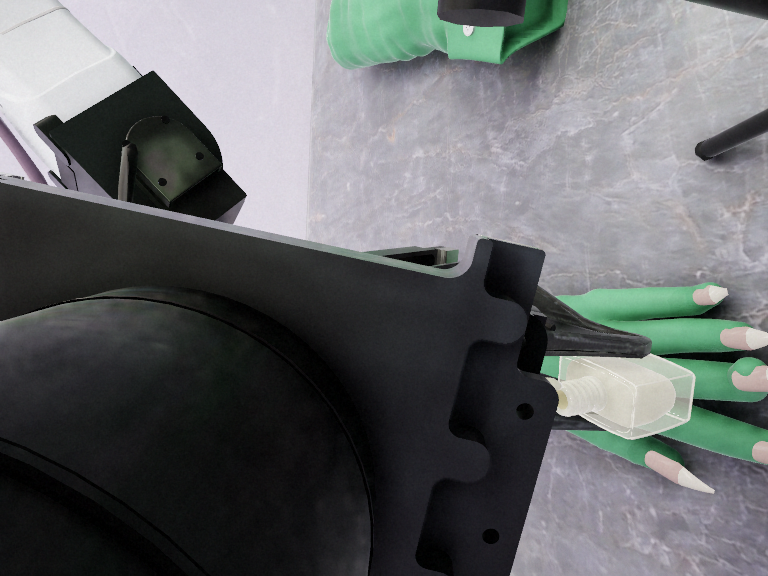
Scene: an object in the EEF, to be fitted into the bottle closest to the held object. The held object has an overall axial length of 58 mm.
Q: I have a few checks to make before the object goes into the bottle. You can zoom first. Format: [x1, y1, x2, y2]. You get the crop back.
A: [530, 330, 630, 430]
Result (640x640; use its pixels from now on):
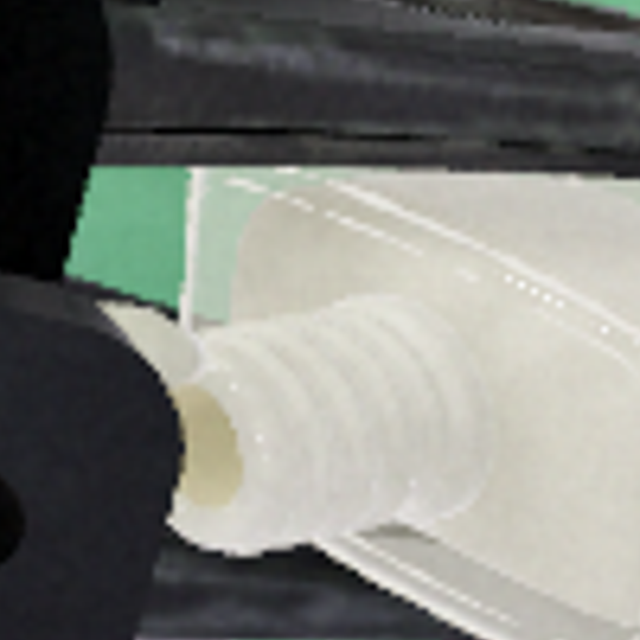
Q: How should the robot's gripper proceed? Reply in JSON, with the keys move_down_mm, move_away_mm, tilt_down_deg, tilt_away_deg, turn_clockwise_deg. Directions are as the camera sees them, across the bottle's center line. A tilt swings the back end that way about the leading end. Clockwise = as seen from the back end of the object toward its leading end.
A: {"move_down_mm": 4.5, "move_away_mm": 5.6, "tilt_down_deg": 13, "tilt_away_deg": -2, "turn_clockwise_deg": 0}
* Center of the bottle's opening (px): (193, 446)
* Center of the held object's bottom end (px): (194, 356)
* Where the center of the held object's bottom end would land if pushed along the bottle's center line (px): (245, 348)
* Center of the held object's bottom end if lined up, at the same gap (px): (142, 454)
